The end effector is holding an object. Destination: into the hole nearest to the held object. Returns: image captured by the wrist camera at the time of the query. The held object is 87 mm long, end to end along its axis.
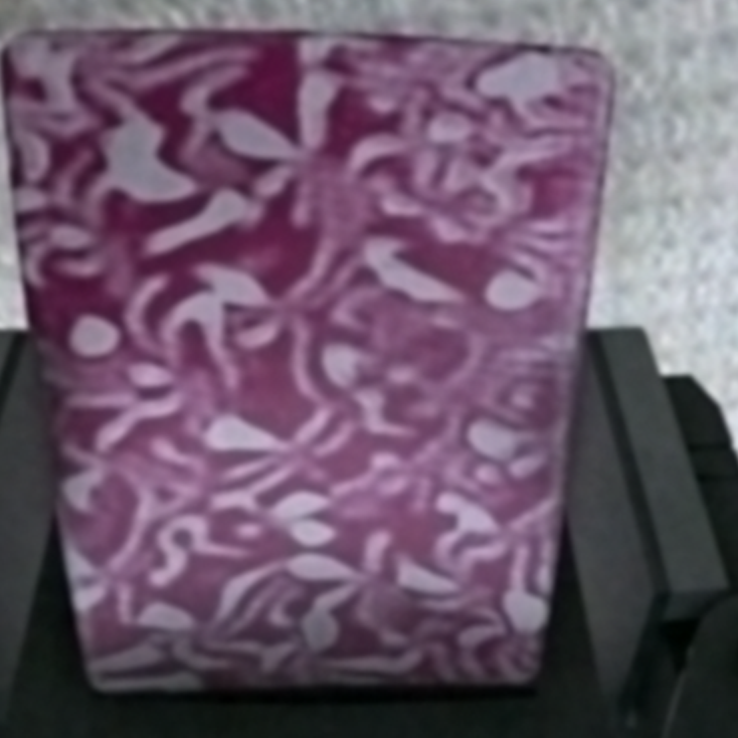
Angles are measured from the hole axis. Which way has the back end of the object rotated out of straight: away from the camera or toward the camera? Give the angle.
Away from the camera, 20°
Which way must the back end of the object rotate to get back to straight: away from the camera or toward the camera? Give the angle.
Toward the camera, 20°
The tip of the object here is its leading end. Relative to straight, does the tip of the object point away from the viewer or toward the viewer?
toward
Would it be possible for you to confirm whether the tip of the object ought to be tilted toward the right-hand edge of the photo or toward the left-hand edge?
It ought to be tilted toward the left-hand edge.
